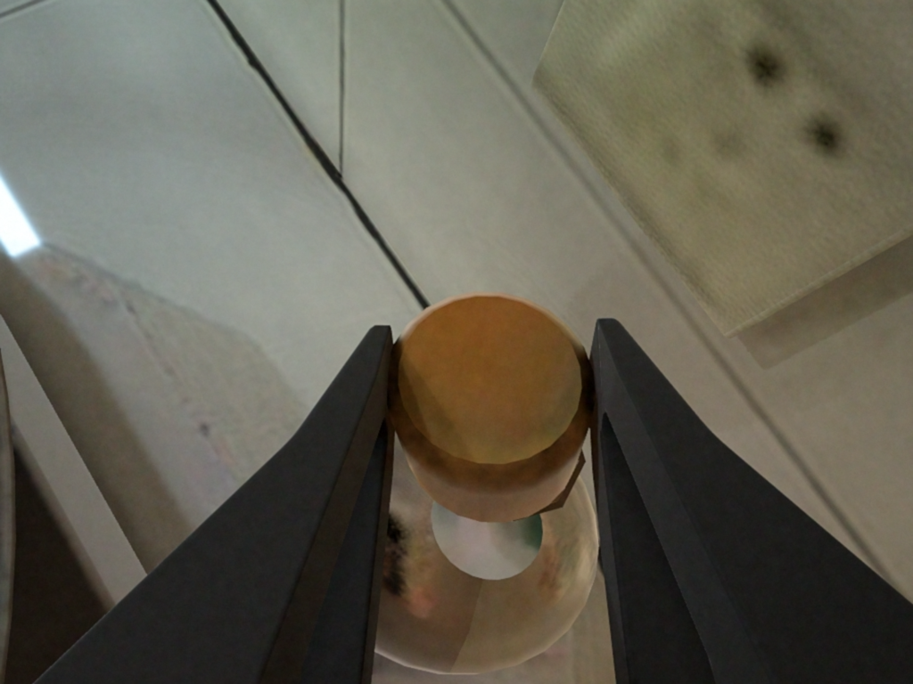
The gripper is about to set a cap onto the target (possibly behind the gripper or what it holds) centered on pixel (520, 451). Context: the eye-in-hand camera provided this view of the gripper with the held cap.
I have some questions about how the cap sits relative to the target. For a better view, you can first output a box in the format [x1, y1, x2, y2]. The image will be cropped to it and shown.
[260, 210, 630, 580]
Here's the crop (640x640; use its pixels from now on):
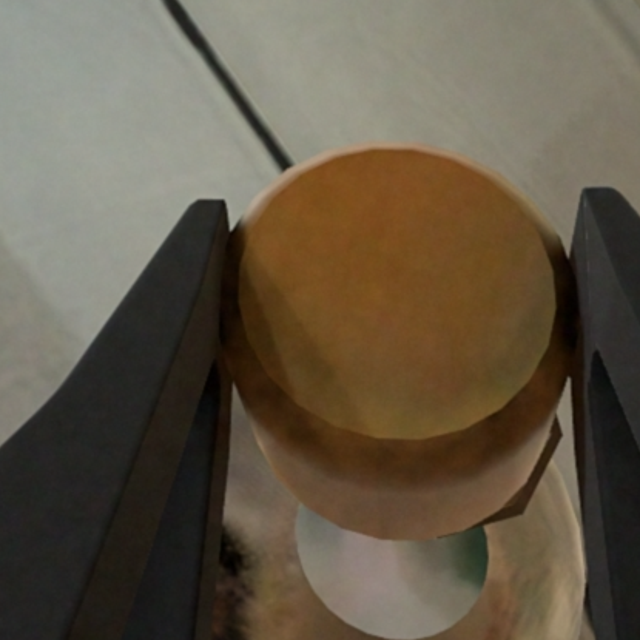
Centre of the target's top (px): (449, 417)
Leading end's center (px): (398, 389)

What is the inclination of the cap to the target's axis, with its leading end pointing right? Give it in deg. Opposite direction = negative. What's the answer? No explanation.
+9
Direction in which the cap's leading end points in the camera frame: [0.00, 0.44, 0.90]

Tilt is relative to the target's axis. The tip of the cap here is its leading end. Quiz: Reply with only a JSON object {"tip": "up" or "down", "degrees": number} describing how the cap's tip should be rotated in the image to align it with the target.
{"tip": "up", "degrees": 11}

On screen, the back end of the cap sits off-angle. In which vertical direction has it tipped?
Up
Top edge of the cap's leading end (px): (395, 250)

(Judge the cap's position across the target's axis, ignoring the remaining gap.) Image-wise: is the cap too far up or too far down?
Too far up

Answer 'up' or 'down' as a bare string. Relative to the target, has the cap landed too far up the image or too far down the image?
up
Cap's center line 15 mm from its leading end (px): (405, 340)
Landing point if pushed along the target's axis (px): (378, 401)
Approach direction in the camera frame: [-0.16, 0.26, 0.95]
